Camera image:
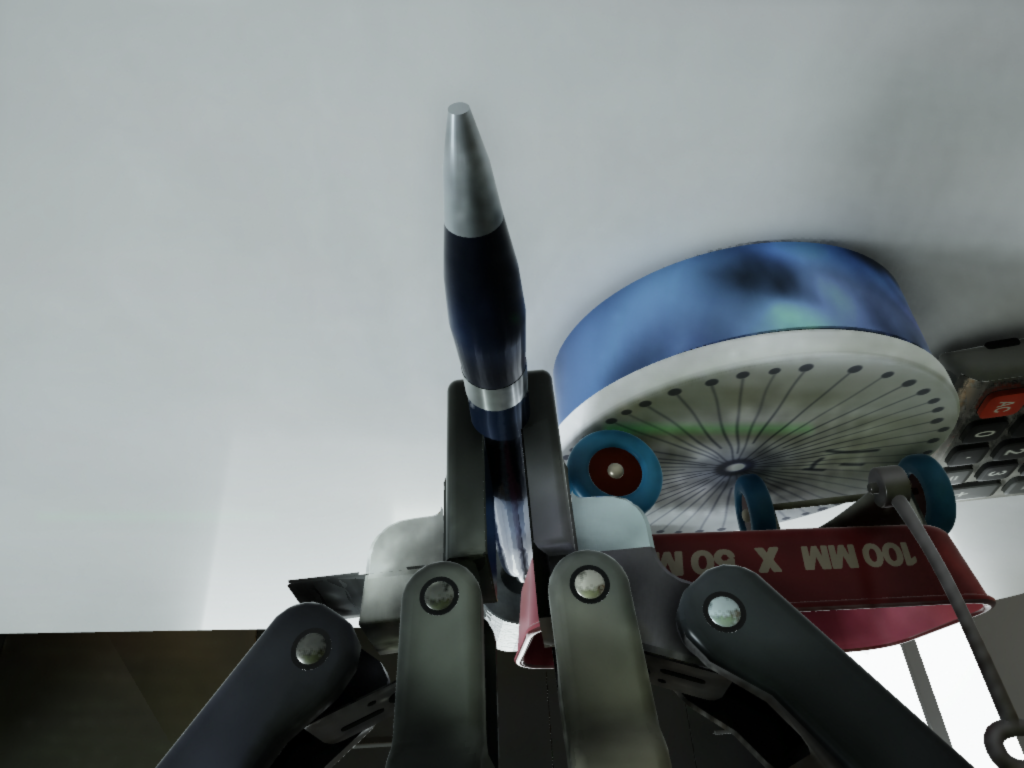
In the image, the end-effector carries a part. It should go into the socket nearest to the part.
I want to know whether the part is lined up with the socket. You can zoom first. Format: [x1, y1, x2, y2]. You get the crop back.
[460, 500, 600, 640]
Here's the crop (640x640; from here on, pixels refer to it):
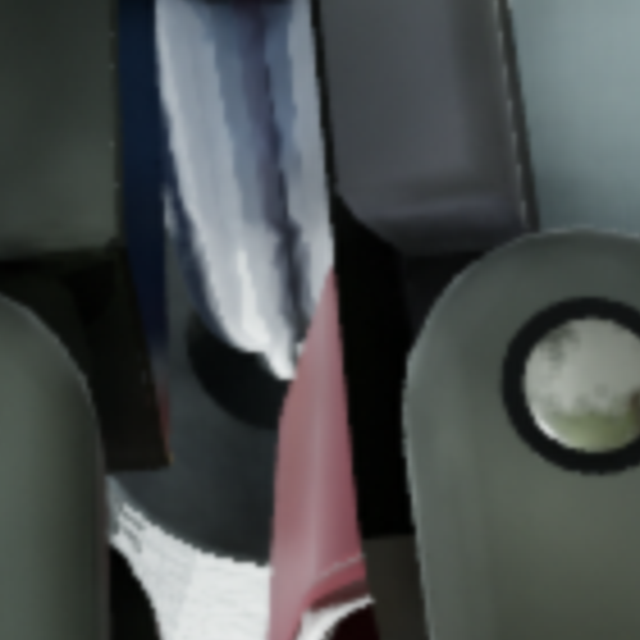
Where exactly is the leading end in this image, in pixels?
(288, 351)
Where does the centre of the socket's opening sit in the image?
(278, 333)
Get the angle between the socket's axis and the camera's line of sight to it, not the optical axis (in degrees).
18.0
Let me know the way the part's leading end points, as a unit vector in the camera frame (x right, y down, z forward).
[0.06, 0.59, 0.80]
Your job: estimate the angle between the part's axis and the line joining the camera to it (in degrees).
20.5
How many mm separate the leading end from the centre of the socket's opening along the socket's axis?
6.3 mm
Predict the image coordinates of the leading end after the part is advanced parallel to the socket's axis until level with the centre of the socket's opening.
(278, 382)
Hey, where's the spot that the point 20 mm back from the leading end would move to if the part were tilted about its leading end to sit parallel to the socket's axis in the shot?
(323, 242)
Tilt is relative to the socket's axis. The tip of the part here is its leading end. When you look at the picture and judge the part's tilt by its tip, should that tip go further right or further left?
The tip should go further left.
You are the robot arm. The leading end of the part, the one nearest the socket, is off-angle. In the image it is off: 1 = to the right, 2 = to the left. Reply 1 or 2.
1
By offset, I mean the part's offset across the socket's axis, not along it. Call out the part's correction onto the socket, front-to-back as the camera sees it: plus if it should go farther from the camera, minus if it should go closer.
+2.9 mm
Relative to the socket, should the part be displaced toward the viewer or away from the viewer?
Away from the viewer
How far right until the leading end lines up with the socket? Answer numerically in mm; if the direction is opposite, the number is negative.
-0.9
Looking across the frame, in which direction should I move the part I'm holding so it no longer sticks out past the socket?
To the left.
